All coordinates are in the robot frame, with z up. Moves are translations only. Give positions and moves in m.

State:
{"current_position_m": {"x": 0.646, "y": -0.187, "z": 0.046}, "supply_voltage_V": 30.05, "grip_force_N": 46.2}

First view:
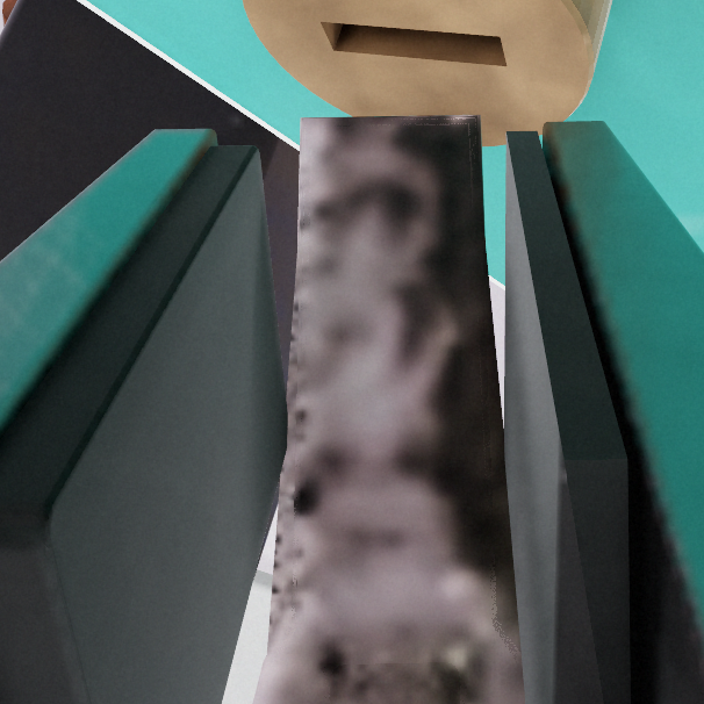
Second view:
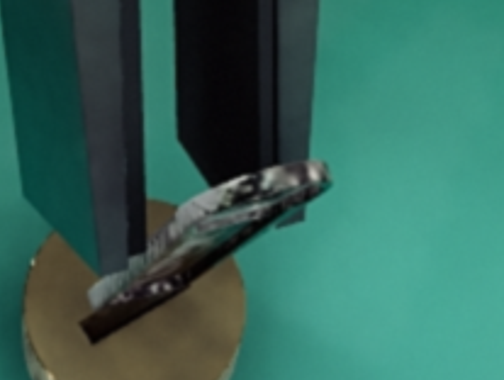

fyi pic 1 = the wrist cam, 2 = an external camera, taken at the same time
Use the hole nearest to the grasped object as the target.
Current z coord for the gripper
0.046 m

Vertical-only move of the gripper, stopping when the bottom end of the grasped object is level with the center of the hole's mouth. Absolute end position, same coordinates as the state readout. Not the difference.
{"x": 0.646, "y": -0.187, "z": 0.038}

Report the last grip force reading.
46.2 N
